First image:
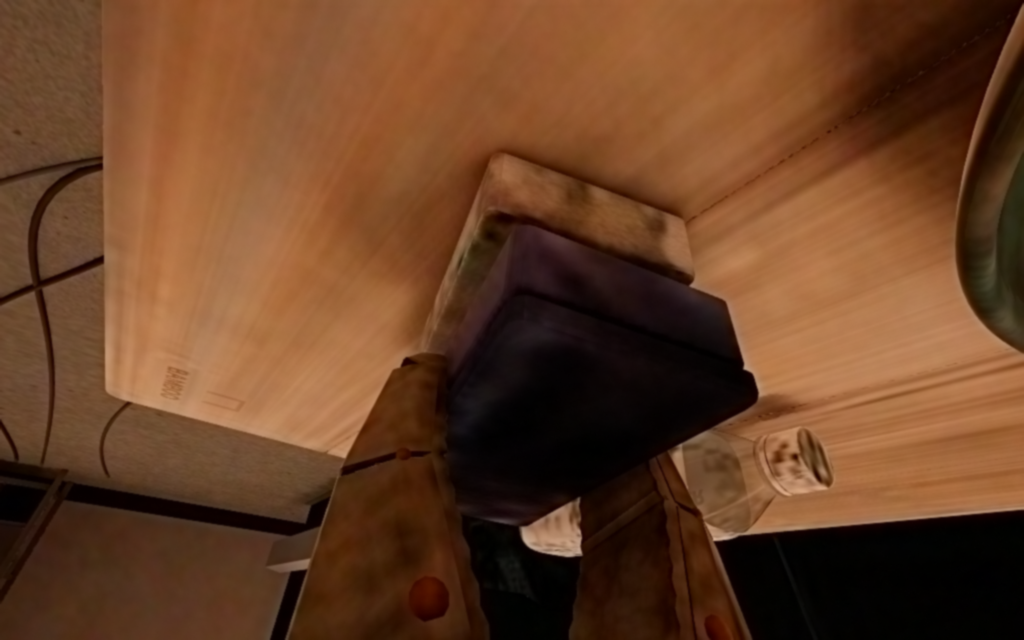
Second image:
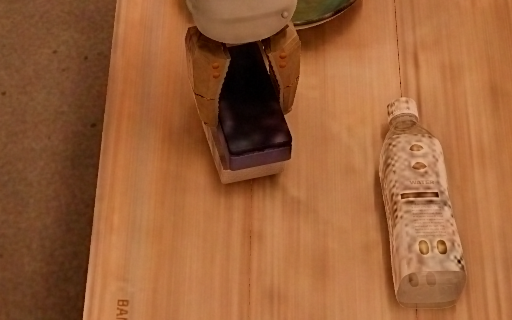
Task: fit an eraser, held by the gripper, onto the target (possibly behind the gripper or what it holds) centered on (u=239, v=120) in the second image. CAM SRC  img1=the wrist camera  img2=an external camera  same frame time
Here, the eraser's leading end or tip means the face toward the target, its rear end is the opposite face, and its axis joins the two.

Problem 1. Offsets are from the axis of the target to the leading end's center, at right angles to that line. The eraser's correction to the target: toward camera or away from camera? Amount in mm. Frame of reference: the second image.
Away from camera, 3.1 mm.

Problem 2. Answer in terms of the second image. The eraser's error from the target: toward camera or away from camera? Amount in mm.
Toward camera, 3.1 mm.

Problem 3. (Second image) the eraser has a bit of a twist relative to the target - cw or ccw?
cw

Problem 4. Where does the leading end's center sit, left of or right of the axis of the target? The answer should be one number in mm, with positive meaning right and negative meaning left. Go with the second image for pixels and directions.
3.6

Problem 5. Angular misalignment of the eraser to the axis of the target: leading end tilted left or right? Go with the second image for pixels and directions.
right

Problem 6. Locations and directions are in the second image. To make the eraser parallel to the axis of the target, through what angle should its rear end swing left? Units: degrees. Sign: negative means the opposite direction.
-3

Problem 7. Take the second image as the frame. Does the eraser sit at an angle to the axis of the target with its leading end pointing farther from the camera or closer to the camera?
closer

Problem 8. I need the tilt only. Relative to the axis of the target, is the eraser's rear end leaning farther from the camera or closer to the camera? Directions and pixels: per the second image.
farther

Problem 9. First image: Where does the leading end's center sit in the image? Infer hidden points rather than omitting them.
(524, 381)

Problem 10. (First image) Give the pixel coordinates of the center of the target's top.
(524, 342)

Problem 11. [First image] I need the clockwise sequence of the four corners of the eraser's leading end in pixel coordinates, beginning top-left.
(518, 215), (730, 298), (526, 460), (402, 430)

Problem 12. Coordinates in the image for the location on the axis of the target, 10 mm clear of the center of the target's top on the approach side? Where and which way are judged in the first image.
(523, 368)

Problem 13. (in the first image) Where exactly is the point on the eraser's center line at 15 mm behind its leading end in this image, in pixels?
(521, 421)

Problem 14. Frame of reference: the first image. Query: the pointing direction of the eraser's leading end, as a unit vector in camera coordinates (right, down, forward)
[0.08, -0.78, 0.63]

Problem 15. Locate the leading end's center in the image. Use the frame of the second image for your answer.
(244, 115)

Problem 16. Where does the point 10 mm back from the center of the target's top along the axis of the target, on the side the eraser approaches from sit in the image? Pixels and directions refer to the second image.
(240, 114)

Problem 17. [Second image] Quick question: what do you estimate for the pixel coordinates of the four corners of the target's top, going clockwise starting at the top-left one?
(194, 84), (255, 72), (287, 158), (223, 171)

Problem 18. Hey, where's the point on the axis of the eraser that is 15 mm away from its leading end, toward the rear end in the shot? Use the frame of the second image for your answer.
(244, 105)

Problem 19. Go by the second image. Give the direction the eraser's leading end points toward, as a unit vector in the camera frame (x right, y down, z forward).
[-0.02, 0.62, 0.78]

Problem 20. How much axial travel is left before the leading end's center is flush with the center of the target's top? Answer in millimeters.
12.6 mm

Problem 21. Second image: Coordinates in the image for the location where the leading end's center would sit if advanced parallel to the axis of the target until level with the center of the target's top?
(243, 123)

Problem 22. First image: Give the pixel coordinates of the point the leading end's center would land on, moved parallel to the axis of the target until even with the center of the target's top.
(526, 349)
